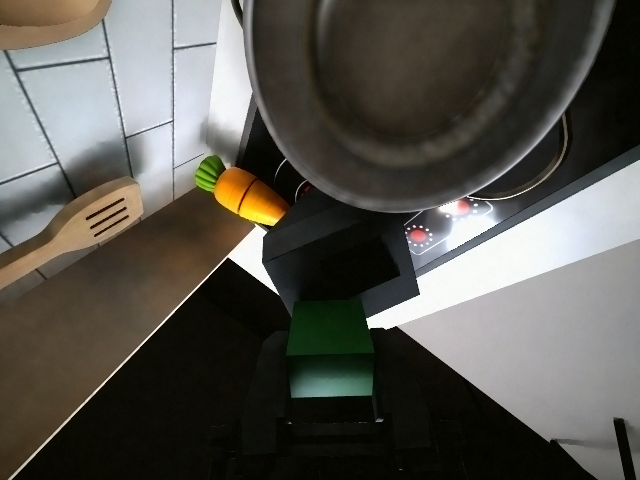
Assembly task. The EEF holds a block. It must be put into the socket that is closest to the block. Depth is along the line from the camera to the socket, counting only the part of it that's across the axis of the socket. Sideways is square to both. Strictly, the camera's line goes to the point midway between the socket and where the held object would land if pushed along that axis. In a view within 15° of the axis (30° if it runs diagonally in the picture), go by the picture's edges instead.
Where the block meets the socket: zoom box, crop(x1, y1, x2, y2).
crop(190, 180, 450, 440)
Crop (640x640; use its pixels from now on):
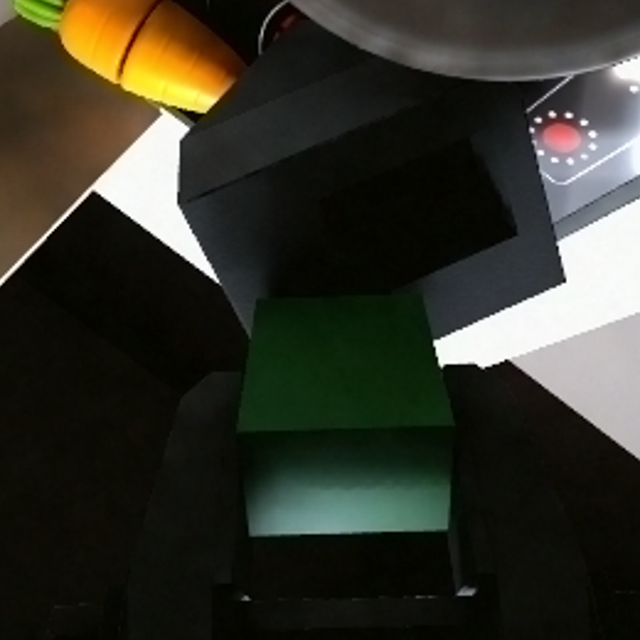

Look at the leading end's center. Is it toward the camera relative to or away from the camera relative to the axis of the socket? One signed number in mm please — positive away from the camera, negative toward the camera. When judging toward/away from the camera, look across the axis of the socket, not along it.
14.8

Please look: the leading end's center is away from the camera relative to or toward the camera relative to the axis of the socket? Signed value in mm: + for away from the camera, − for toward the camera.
14.8

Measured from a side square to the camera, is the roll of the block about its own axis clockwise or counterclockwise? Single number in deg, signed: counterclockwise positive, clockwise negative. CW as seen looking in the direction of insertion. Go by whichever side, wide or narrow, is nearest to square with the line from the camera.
-1

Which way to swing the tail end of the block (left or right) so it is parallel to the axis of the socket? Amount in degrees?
Right, 11°

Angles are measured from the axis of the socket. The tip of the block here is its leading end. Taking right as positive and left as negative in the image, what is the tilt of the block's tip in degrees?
11°

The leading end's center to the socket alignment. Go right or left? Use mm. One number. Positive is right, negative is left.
30.7

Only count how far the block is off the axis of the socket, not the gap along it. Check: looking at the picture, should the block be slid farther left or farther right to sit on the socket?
Farther right

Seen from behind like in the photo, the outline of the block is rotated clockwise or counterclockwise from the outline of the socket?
clockwise

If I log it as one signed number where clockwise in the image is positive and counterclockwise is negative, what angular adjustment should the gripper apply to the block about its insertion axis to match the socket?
-18°
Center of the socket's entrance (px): (423, 218)
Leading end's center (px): (340, 342)
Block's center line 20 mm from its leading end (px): (343, 408)
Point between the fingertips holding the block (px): (342, 386)
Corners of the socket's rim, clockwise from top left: (318, 200), (489, 126), (518, 234), (362, 303)
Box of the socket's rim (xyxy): [318, 126, 518, 303]
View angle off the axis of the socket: 35°
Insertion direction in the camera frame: [-0.20, -0.36, 0.91]
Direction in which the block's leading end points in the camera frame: [0.00, -0.39, 0.92]
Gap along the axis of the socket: 7.3 mm
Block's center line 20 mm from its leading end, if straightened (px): (362, 405)
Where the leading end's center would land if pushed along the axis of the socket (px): (333, 323)
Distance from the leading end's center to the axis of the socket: 34.1 mm
